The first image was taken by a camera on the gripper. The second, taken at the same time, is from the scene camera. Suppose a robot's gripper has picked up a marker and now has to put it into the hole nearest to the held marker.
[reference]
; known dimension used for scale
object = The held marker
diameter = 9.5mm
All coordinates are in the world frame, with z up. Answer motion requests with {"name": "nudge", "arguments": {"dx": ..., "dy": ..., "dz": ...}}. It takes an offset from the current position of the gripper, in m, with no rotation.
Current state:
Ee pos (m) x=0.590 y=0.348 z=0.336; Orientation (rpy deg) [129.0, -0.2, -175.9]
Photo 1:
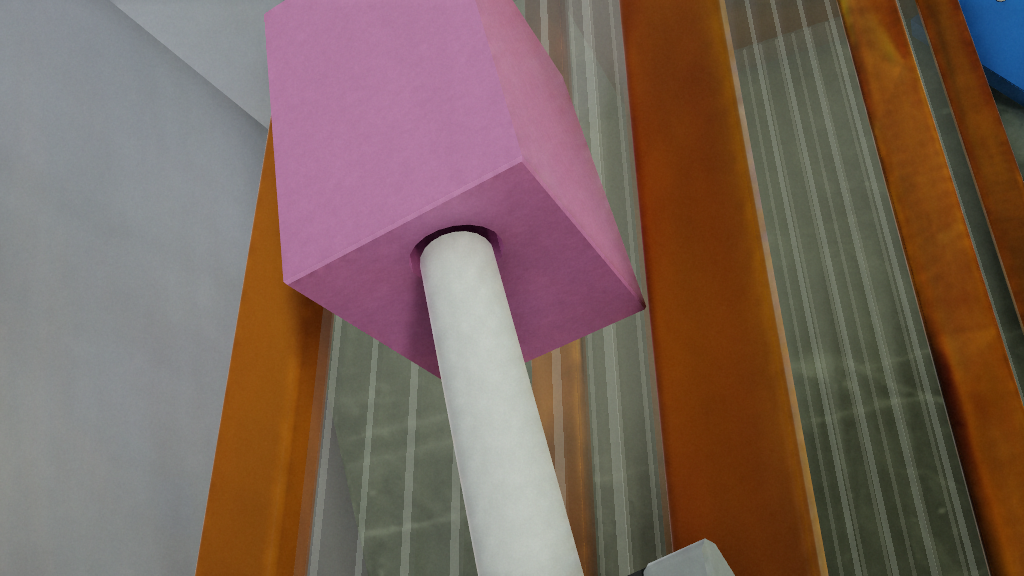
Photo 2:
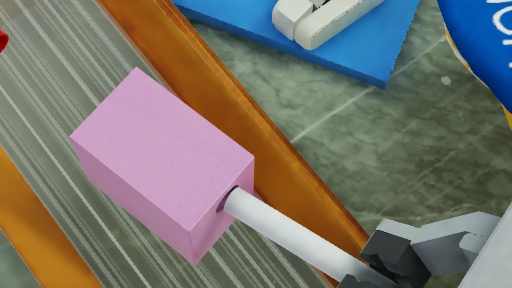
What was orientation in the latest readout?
[129.0, -0.2, -175.9]
